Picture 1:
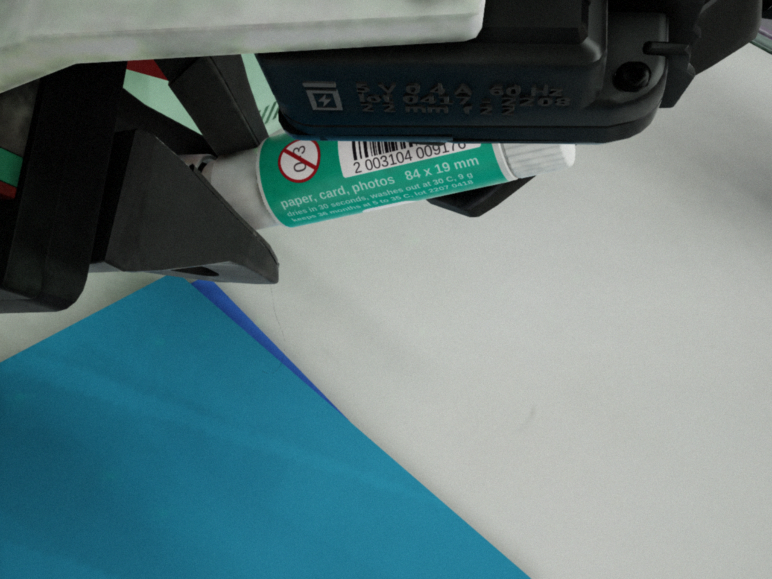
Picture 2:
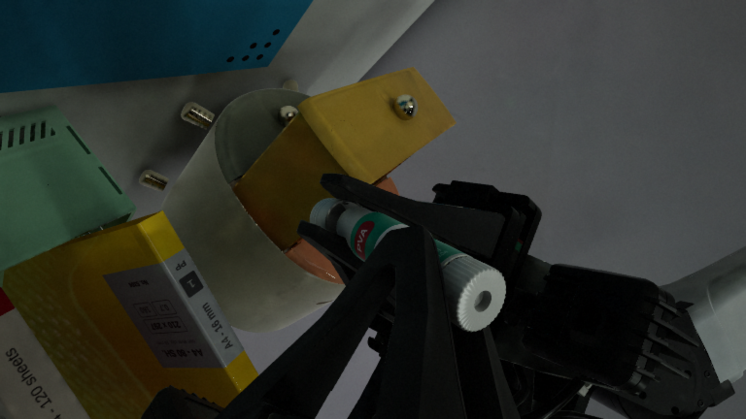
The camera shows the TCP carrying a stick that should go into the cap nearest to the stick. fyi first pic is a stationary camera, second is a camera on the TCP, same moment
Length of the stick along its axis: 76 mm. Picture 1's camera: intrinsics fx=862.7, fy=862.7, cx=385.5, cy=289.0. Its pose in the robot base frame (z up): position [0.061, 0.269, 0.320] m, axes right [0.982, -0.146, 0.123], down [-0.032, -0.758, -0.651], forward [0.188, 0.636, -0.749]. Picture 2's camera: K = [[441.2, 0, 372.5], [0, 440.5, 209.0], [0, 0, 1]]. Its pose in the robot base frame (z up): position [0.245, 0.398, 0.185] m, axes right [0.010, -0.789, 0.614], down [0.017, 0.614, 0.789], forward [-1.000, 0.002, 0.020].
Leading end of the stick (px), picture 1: (219, 197)
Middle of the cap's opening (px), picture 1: (211, 199)
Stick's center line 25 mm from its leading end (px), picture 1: (320, 173)
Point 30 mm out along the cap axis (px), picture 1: (341, 199)
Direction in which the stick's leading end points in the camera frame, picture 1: [-0.91, 0.16, 0.38]
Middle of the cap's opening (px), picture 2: (346, 222)
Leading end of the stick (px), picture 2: (352, 224)
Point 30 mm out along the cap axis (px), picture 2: (379, 229)
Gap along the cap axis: 3 mm
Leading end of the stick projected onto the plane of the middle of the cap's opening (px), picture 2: (349, 224)
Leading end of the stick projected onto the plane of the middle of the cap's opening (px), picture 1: (207, 197)
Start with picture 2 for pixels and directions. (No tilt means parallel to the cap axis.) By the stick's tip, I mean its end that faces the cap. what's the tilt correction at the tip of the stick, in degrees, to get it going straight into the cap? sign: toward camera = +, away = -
-7°
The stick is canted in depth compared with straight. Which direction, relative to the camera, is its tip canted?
Toward the camera
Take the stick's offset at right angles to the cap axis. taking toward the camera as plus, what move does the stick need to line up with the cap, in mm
+2 mm
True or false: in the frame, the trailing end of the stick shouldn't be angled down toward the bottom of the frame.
True
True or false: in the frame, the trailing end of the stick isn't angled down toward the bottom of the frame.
False
